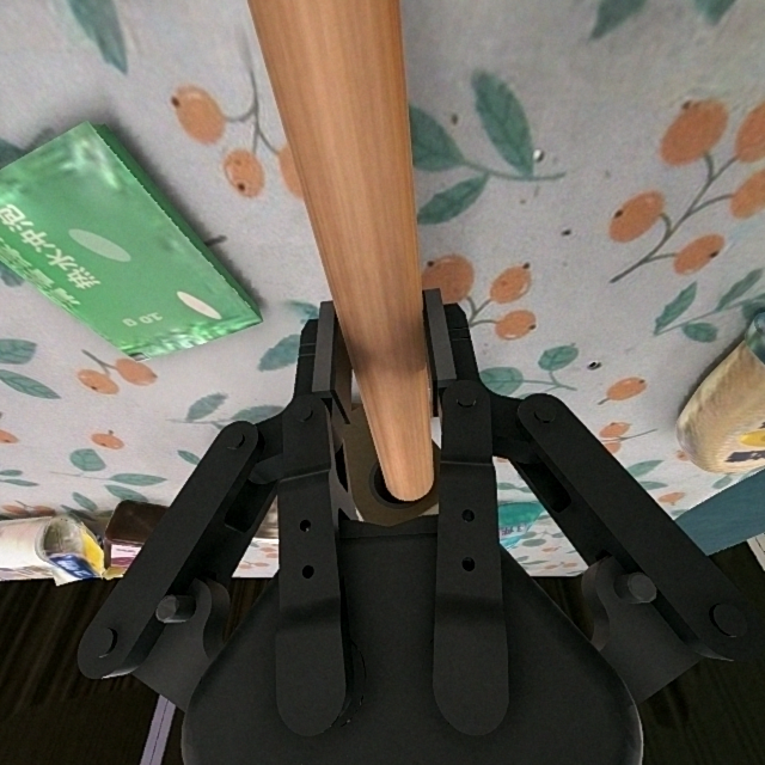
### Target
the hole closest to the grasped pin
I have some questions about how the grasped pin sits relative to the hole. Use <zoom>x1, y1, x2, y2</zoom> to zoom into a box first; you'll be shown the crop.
<zoom>300, 330, 510, 540</zoom>
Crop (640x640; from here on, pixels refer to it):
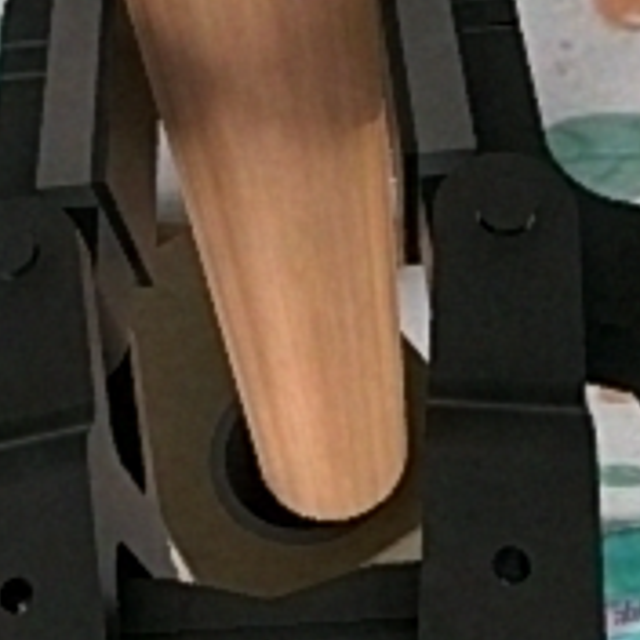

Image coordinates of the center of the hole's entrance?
(303,451)

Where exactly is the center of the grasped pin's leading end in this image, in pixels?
(332,450)

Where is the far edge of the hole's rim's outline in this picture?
(289,381)

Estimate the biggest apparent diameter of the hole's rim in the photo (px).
159

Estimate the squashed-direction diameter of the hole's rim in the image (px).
147

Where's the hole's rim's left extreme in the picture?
(224,467)

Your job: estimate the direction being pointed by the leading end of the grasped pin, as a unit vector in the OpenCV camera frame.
[0.14, 0.66, 0.74]

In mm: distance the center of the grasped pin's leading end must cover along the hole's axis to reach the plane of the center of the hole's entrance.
3 mm

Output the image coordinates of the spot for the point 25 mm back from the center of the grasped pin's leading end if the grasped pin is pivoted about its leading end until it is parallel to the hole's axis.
(320,382)

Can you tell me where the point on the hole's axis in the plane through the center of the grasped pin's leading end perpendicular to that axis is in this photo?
(301,444)

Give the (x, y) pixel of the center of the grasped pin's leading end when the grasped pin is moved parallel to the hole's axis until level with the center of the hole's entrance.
(333,457)

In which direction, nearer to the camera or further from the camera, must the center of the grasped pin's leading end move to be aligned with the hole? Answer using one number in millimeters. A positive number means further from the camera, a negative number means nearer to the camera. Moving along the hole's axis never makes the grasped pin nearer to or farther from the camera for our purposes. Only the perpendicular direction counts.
2

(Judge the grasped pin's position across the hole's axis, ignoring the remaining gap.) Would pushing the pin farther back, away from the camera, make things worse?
No

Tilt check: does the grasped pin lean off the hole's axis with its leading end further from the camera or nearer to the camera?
Nearer
